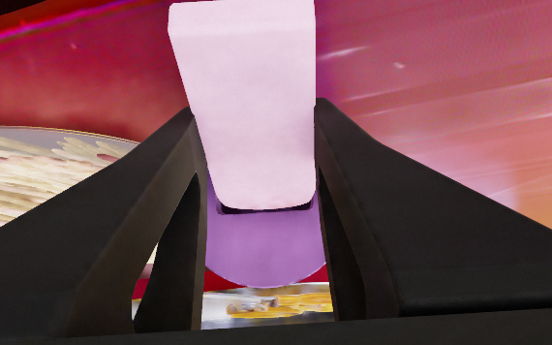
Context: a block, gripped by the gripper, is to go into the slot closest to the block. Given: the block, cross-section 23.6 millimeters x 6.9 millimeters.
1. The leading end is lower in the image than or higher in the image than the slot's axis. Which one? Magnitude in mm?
0.4 mm lower

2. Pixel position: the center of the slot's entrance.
[264, 197]

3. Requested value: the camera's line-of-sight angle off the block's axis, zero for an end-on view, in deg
27

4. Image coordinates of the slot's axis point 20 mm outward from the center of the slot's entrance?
[262, 196]

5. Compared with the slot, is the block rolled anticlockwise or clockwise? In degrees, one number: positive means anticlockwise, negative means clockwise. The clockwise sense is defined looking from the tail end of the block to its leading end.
-1

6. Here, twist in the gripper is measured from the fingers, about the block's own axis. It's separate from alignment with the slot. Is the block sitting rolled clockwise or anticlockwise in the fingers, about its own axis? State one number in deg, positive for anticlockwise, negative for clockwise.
-1

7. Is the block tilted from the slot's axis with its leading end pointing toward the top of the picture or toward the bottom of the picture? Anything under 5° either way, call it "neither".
Down

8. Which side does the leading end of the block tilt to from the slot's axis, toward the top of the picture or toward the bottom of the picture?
Down

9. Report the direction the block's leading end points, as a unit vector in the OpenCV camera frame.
[0.06, 0.51, 0.86]

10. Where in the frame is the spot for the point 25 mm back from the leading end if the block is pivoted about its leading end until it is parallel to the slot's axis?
[265, 197]

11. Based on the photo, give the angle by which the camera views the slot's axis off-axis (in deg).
2

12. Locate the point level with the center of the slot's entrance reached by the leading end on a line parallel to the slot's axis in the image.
[267, 199]

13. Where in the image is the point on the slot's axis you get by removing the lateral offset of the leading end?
[264, 197]

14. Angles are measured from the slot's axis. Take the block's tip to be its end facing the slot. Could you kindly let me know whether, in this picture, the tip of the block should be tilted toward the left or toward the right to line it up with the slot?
The tip should be tilted toward the left.
